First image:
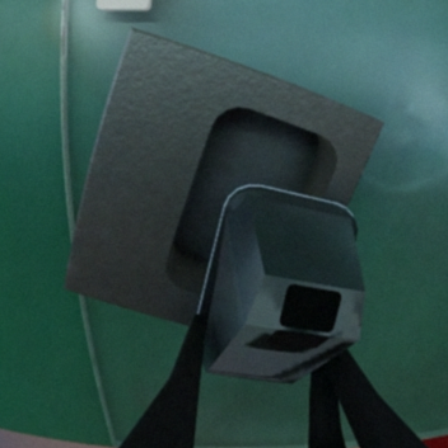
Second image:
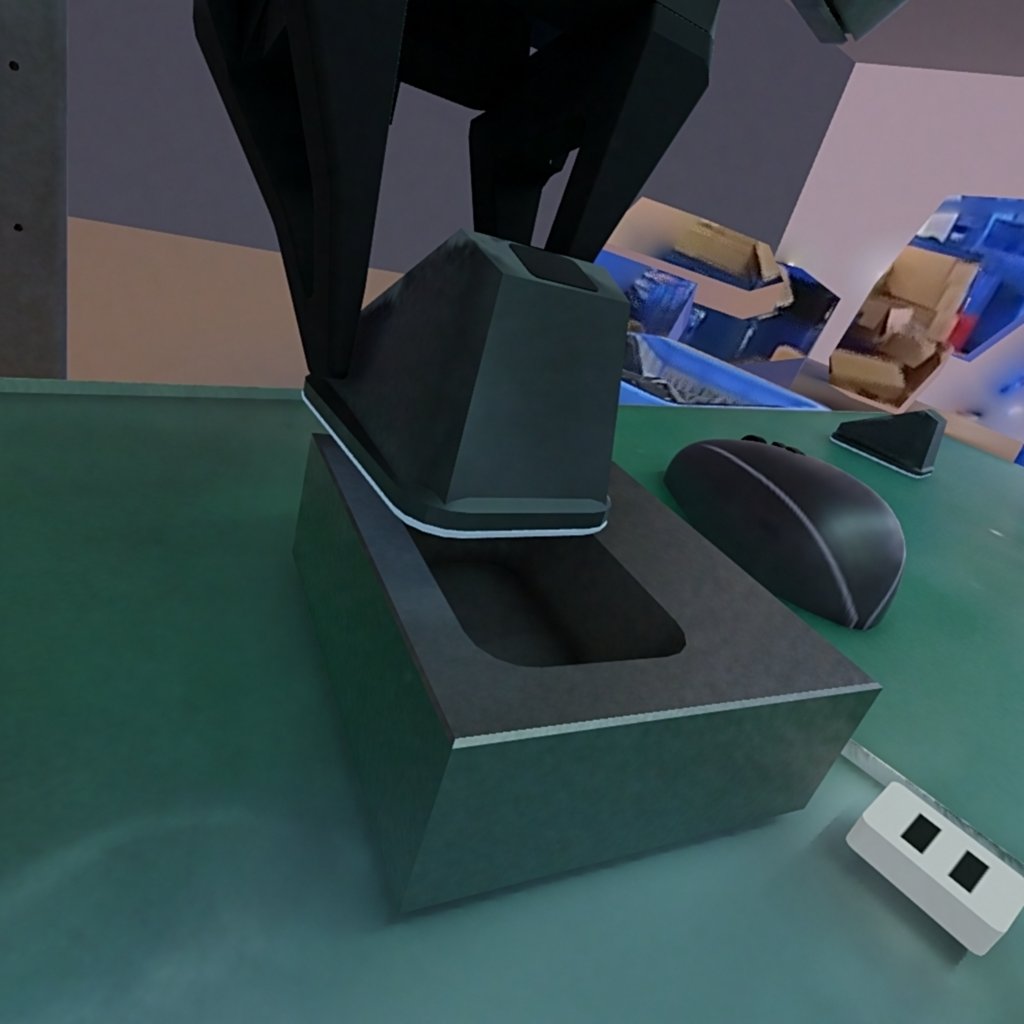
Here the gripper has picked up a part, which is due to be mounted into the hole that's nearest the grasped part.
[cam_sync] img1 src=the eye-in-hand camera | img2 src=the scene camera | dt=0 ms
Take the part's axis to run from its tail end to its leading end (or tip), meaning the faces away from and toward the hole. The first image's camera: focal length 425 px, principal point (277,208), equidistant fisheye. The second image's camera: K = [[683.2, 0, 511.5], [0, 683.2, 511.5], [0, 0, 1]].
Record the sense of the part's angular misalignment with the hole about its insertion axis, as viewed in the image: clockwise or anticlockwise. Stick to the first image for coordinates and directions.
anticlockwise
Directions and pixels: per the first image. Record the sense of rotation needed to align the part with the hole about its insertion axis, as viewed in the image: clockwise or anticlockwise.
clockwise
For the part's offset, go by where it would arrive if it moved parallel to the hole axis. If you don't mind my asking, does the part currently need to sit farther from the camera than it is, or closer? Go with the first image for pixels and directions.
closer
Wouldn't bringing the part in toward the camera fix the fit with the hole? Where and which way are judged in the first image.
Yes
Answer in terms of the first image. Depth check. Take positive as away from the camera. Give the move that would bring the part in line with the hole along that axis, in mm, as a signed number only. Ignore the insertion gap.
-22.4
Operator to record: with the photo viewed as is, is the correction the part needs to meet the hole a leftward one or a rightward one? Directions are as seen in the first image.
Leftward
